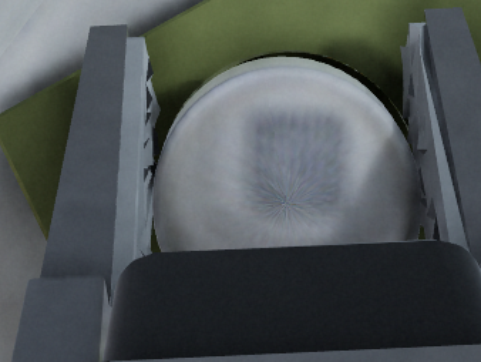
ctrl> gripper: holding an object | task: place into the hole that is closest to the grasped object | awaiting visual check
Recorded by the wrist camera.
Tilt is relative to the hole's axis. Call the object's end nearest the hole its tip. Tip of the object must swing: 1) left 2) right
2
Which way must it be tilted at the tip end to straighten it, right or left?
right
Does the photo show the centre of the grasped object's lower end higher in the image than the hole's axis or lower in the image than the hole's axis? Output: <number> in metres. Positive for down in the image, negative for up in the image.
-0.0003
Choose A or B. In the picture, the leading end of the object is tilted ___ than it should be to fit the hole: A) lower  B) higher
B
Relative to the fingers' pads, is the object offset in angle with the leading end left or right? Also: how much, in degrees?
0°
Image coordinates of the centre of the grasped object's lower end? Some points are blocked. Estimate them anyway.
[284, 184]
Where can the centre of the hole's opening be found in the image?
[288, 183]
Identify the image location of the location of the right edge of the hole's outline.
[421, 184]
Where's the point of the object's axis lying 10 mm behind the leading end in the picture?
[286, 197]
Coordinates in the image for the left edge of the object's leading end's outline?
[157, 185]
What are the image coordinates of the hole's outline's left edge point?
[158, 182]
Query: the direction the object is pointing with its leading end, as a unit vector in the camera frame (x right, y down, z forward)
[0.03, 0.11, 0.99]
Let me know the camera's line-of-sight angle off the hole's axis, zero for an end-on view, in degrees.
5°
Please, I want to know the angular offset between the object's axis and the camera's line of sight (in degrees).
8°
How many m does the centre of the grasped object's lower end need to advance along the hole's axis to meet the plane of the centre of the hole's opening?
Hard to tell when looking along the axis: about 0.0000 to 0.0110 m. A side view would help.
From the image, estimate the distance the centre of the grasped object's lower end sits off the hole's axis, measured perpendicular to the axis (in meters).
0.0003 m
